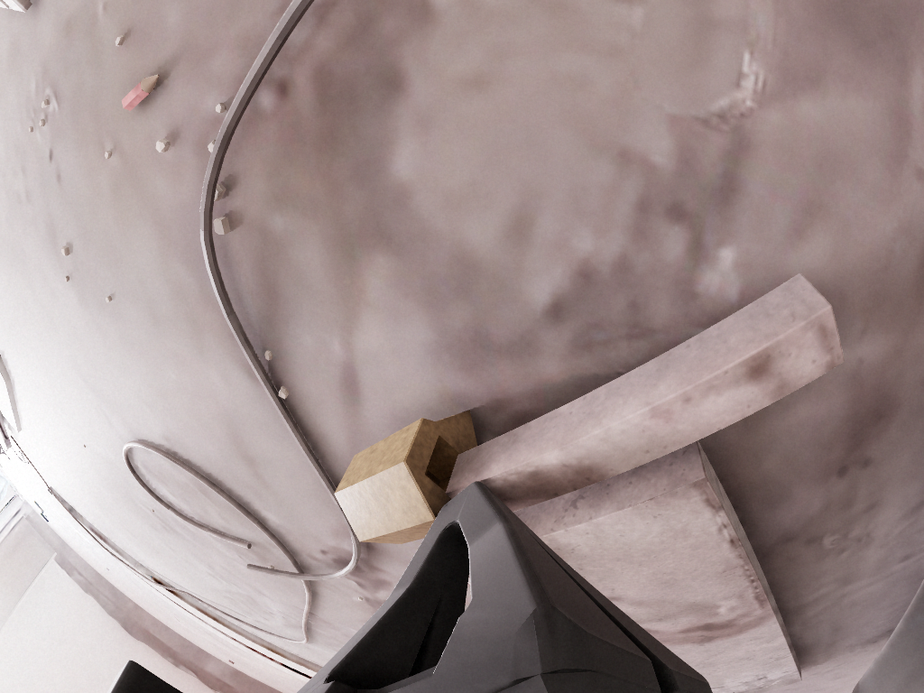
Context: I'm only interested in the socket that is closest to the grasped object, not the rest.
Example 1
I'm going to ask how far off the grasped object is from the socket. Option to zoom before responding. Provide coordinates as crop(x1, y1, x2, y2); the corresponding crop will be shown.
crop(380, 380, 670, 670)
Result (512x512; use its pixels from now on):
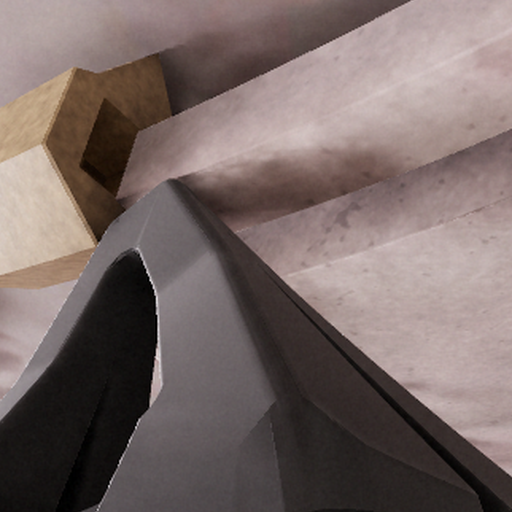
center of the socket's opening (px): (125, 159)
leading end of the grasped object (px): (157, 191)
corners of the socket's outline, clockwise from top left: (104, 96), (166, 152), (147, 223), (78, 166)
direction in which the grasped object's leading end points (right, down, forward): [-0.71, 0.47, 0.53]
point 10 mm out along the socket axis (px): (168, 140)
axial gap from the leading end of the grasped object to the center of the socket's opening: 1 mm
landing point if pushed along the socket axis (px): (151, 193)
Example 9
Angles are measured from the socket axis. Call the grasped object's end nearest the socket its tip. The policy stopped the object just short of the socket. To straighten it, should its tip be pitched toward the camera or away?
Its tip should be pitched toward the camera.
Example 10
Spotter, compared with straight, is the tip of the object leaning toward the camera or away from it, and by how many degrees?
Away from the camera, 2°
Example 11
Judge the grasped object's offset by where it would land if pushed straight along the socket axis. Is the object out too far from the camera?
Yes
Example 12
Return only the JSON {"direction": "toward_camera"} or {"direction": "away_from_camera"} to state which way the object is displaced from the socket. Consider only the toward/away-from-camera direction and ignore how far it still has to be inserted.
{"direction": "away_from_camera"}
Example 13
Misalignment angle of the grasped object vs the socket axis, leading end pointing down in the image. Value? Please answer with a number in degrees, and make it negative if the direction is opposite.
-1
